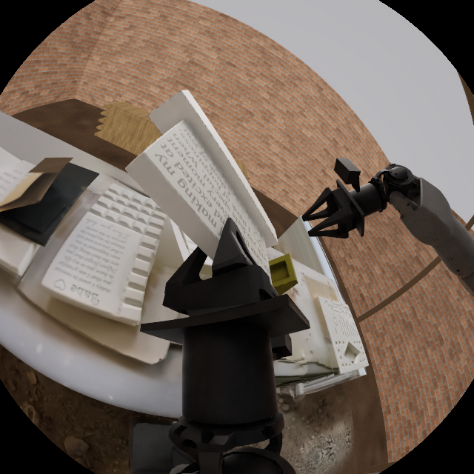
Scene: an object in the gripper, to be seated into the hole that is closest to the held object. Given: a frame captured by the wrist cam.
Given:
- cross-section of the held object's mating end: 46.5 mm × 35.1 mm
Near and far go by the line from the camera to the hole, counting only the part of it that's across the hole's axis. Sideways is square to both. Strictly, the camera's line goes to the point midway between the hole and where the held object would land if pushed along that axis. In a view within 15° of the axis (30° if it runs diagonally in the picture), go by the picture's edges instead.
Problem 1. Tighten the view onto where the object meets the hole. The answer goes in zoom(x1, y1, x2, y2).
zoom(180, 150, 350, 320)
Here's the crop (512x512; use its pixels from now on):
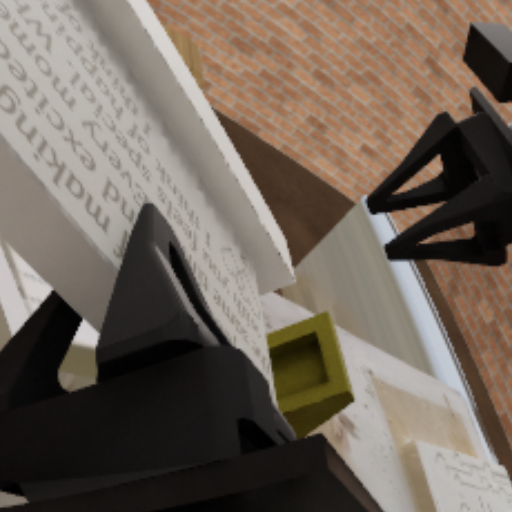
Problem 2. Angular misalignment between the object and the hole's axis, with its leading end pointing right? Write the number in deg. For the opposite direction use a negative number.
-2
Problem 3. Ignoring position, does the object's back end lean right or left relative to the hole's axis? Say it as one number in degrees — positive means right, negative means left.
+2
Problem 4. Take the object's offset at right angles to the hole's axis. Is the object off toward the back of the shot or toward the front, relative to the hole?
Toward the back
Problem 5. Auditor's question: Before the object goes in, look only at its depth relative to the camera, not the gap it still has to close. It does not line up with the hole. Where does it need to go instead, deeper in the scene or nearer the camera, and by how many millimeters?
Nearer the camera, 10 mm
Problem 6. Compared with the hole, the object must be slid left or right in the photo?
Left
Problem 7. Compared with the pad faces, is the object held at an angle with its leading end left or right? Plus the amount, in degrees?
0°
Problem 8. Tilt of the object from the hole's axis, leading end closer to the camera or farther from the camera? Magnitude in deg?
Closer, 3°
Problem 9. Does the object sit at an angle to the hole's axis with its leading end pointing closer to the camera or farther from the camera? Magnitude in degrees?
Closer, 3°
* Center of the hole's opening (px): (286, 368)
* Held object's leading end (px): (254, 275)
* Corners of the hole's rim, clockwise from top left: (247, 356), (316, 330), (329, 382), (255, 407)
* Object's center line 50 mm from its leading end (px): (216, 217)
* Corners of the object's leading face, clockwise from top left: (215, 268), (285, 239), (296, 283), (220, 312)
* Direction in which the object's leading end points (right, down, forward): [0.48, 0.62, 0.62]
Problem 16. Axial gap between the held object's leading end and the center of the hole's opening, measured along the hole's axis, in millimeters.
Unclear from this far: about 66 to 106 mm. A closer look would settle it.
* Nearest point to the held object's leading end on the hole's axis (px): (235, 305)
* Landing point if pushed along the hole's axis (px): (301, 342)
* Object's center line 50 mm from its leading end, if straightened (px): (215, 222)
